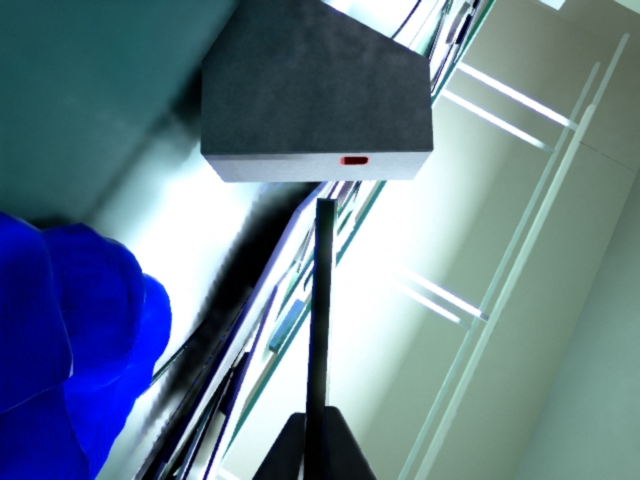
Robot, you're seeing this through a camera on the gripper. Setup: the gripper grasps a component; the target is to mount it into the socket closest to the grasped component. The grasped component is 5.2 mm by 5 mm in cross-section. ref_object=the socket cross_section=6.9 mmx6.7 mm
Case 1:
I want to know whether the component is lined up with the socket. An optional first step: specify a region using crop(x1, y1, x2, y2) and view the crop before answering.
crop(250, 110, 460, 320)
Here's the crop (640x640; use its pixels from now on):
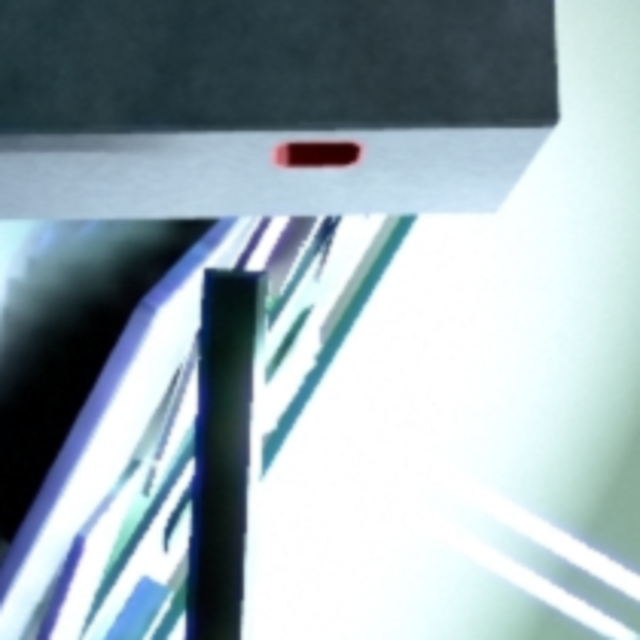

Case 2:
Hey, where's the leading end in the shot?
(236, 274)

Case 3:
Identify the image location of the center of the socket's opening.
(317, 154)

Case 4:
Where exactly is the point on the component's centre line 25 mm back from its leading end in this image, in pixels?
(221, 587)

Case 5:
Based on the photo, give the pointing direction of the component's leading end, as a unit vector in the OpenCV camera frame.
[0.05, -0.99, 0.14]

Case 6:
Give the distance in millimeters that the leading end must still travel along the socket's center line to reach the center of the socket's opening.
11.1 mm

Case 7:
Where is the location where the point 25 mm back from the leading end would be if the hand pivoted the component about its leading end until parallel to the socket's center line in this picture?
(241, 588)

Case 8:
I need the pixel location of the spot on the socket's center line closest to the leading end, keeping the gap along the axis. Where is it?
(320, 283)

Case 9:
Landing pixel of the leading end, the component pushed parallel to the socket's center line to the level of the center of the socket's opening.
(234, 141)

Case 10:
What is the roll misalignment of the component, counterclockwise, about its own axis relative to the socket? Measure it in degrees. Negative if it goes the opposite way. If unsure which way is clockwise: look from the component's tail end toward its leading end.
+2

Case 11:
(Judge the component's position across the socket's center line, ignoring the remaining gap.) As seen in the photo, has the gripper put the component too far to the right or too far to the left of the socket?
It has put it too far to the left.

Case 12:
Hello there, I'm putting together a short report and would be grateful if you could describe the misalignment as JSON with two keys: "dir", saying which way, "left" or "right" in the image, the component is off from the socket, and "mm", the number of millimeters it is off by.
{"dir": "left", "mm": 6.9}

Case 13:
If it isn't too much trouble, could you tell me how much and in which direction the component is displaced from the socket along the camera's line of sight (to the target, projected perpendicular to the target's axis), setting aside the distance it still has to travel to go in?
4.3 mm toward the camera

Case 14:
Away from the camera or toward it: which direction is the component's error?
Toward the camera.

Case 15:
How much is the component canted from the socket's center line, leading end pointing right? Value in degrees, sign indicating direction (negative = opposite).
+4

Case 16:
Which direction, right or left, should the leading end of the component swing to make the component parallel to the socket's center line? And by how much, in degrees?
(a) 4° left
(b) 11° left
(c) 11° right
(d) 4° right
a
